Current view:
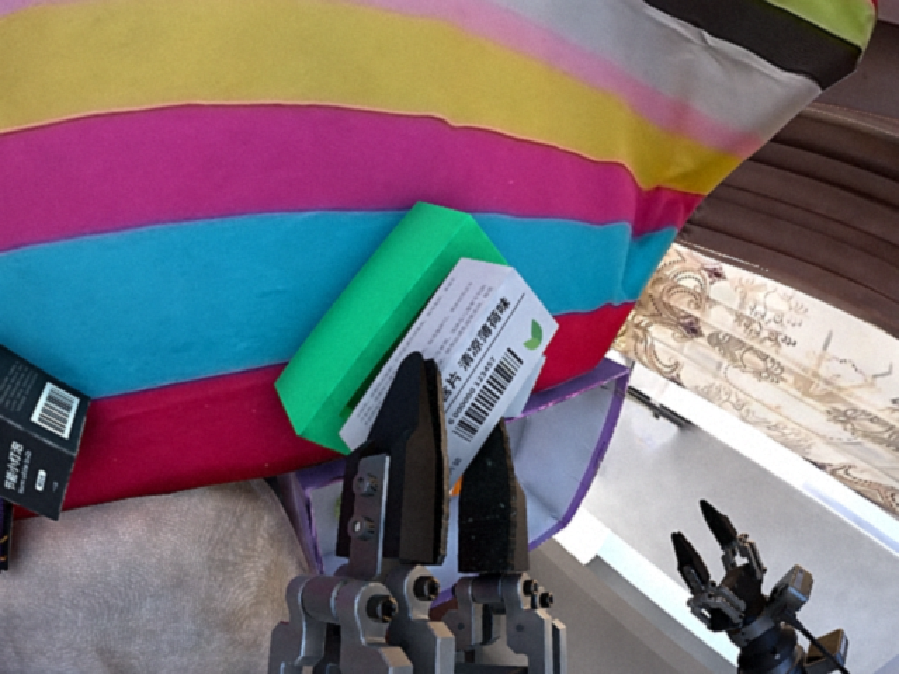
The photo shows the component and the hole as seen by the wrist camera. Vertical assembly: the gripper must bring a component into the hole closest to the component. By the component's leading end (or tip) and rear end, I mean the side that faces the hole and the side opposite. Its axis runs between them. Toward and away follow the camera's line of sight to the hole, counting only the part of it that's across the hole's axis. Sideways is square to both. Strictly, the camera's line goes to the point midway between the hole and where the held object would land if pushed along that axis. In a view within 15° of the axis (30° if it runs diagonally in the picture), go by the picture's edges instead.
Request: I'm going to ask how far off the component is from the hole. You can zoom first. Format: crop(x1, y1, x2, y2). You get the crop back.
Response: crop(210, 110, 630, 530)
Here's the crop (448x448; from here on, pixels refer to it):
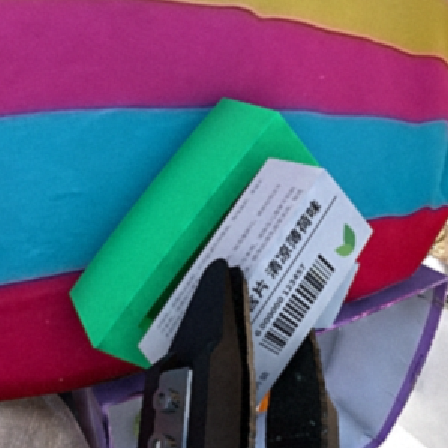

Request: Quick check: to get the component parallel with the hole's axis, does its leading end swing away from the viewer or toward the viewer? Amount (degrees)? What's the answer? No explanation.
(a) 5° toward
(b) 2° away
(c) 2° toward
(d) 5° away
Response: a

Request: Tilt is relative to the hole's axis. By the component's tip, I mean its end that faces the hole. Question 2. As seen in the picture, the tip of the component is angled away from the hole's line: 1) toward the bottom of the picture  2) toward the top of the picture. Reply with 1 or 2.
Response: 1

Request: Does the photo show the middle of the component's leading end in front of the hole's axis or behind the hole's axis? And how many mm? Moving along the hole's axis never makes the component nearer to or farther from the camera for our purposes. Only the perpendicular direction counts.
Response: in front, 8.7 mm

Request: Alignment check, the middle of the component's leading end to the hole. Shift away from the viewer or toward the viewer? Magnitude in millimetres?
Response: away, 8.7 mm

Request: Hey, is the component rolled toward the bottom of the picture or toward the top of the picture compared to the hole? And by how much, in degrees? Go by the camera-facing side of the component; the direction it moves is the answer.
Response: up, 1°
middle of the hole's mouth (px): (229,265)
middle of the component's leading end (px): (235,274)
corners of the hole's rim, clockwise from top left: (265,160), (311,211), (198,355), (136,326)
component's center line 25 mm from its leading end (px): (282,302)
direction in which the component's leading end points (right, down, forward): [-0.58, -0.27, 0.77]
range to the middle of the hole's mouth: 15.8 cm
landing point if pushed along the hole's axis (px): (214,255)
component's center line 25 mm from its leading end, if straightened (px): (281,313)
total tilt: 8°
